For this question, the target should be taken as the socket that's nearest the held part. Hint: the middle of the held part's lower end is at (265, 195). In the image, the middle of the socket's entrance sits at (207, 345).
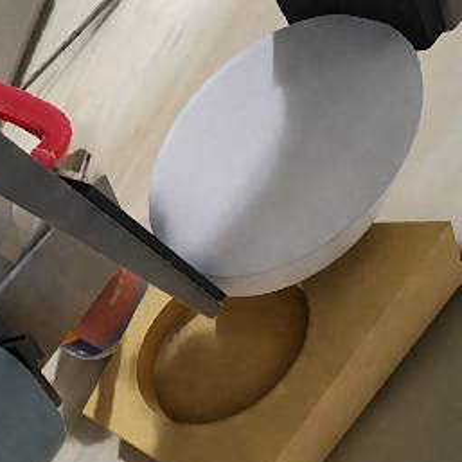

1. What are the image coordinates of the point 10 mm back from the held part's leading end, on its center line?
(263, 177)
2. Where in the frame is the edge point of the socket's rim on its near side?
(253, 404)
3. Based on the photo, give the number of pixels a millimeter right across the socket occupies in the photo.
3.5
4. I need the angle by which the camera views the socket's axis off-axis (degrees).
37
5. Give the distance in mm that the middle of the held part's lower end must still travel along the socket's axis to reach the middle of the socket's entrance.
15.7 mm
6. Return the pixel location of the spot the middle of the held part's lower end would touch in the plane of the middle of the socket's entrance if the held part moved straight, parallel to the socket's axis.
(287, 225)
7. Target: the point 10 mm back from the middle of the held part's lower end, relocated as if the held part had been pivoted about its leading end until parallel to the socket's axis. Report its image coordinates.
(249, 172)
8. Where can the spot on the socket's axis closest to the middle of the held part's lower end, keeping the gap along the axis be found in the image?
(182, 327)
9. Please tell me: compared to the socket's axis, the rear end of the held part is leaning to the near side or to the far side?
Near side
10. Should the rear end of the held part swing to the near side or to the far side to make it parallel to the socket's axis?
Far side
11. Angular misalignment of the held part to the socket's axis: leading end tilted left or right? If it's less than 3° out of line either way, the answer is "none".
Left
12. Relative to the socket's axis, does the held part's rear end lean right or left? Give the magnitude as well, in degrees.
5° right
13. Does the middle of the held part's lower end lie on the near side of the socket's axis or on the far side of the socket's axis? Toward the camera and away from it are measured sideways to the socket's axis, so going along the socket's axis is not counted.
Far side
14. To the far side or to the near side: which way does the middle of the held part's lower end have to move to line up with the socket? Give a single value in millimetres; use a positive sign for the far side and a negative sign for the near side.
-15.1
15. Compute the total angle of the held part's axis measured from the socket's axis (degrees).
25
